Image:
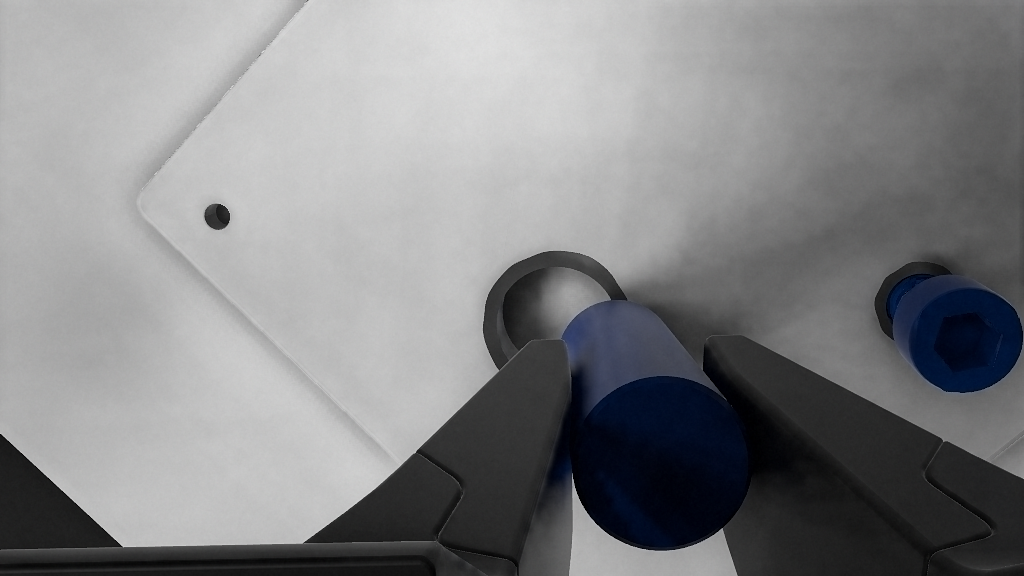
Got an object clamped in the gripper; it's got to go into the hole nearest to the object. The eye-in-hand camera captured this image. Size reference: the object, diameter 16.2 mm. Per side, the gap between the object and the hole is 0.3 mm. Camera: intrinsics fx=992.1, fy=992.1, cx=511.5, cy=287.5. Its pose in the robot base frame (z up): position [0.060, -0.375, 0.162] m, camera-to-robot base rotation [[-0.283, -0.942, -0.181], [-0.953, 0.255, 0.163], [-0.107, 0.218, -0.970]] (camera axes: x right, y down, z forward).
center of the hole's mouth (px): [556, 326]
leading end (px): [616, 357]
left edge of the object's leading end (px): [558, 350]
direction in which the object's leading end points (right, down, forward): [0.02, -0.13, 0.99]
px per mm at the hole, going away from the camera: 6.9
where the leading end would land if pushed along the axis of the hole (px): [616, 351]
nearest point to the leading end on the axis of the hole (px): [555, 331]
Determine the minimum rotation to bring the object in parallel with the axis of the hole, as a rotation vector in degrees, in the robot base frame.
[-6, -4, 0]
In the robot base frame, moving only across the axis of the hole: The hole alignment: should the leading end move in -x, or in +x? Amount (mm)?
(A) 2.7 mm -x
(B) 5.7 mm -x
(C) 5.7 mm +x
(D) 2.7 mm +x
C
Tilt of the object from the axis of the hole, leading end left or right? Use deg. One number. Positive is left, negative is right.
4
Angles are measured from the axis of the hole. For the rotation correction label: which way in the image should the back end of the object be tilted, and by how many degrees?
Left, 4°
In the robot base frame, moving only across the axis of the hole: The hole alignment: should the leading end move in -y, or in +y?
+y
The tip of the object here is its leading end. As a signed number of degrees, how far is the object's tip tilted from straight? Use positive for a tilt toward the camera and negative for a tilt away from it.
-6°
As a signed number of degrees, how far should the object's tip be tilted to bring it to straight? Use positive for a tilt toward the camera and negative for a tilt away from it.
+6°
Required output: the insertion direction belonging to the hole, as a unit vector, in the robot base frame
[0.00, 0.00, -1.00]
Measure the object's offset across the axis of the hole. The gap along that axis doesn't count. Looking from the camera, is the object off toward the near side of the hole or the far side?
Far side
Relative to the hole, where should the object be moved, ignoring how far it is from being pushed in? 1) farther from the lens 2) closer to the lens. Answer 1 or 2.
2
